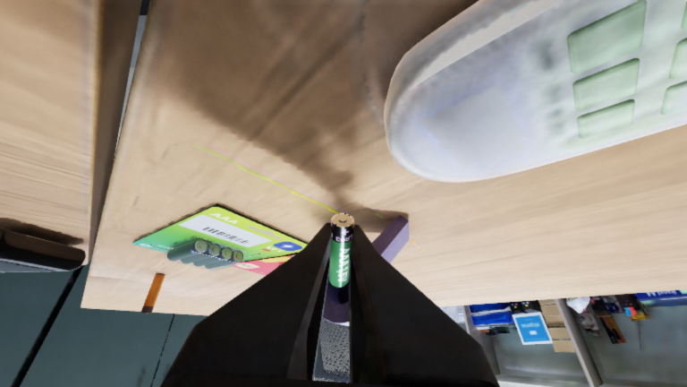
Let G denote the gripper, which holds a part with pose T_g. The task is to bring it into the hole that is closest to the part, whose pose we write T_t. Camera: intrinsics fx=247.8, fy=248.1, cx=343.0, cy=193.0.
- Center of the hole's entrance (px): (340,288)
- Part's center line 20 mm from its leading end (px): (340,255)
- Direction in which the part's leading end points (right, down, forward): [-0.05, 0.81, 0.59]
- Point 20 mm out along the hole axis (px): (330,281)
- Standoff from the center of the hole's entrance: 0.004 m
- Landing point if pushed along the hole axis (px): (340,281)
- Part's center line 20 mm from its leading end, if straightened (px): (328,271)
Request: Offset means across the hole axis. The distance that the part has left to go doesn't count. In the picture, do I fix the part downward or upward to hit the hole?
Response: Fix it downward in the picture.
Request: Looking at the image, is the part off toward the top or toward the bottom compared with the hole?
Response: It's off toward the top of the image.
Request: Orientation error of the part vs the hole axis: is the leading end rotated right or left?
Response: Left
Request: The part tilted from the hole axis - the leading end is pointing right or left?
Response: Left
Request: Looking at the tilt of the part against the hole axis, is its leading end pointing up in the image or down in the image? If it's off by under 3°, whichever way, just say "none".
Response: Down
